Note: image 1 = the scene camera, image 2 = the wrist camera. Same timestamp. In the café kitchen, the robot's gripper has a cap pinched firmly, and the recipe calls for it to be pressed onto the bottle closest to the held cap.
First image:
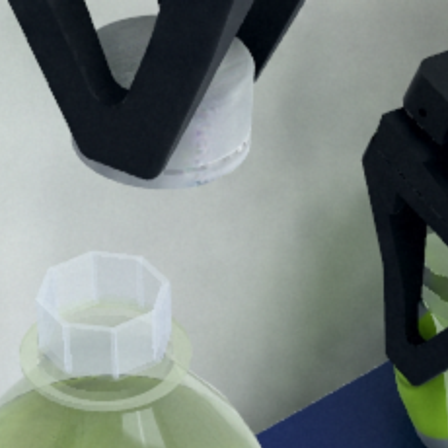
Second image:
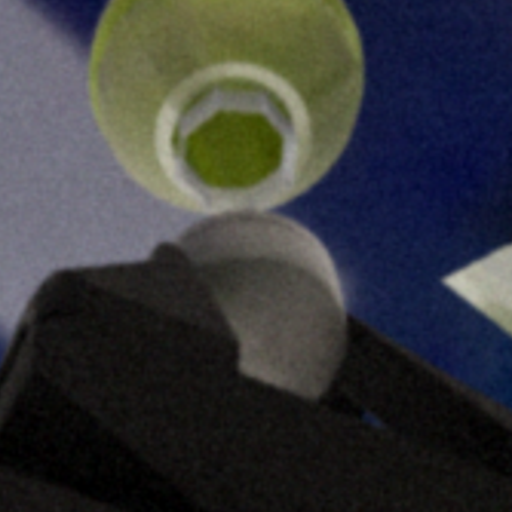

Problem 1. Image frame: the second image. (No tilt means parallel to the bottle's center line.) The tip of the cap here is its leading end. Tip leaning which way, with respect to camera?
Toward the camera.

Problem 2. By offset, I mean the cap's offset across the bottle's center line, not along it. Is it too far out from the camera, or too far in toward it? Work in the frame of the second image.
Too far out from the camera, 11.5 mm.

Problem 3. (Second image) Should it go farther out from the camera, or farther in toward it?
Farther in toward the camera, 11.5 mm.
